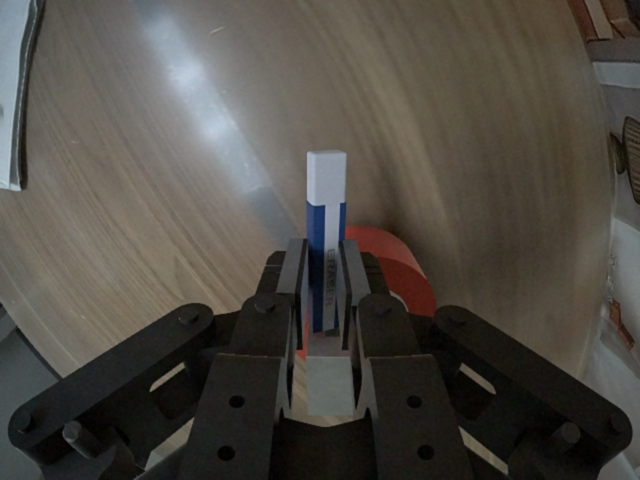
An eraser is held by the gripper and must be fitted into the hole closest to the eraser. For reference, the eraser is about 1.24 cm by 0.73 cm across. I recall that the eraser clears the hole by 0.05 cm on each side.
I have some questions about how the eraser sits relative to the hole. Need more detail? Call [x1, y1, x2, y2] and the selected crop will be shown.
[250, 230, 370, 350]
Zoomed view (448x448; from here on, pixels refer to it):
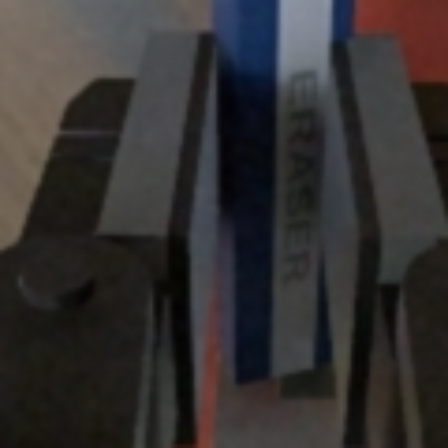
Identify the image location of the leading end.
(273, 357)
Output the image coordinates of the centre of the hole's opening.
(333, 375)
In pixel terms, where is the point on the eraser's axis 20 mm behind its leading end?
(277, 224)
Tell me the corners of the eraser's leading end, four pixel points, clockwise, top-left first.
(214, 349), (309, 325), (333, 364), (235, 389)
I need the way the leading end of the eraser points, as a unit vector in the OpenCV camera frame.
[-0.01, 0.89, 0.45]
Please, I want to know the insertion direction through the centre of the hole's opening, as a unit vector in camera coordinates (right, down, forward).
[-0.01, 0.91, 0.42]
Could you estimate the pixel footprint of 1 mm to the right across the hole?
8.3
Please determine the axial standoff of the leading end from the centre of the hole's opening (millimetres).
3
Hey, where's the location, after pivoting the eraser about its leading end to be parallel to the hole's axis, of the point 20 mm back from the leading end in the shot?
(276, 220)
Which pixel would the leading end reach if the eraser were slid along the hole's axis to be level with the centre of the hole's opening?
(273, 372)
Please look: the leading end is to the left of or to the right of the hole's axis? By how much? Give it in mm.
7 mm left
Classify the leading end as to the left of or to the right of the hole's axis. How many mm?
7 mm left
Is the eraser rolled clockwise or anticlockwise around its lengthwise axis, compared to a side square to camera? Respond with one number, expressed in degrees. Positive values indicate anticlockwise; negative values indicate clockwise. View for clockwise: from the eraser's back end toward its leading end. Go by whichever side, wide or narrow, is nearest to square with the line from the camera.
22
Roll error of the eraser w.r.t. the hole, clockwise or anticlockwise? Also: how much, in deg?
22° anticlockwise
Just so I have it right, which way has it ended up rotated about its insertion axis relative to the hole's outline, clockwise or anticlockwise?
Anticlockwise
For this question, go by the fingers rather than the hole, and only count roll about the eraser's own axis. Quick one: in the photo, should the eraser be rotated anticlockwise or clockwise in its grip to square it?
It should be rotated clockwise in its grip.
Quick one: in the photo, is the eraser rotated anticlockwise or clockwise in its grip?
It's rotated anticlockwise in its grip.
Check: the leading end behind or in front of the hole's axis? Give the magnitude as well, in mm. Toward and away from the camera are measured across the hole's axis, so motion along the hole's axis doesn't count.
0 mm
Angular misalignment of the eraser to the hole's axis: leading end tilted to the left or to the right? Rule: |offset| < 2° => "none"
none
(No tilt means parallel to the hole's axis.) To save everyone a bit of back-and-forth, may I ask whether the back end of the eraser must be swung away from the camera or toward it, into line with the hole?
Away
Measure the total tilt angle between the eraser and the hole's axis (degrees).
2
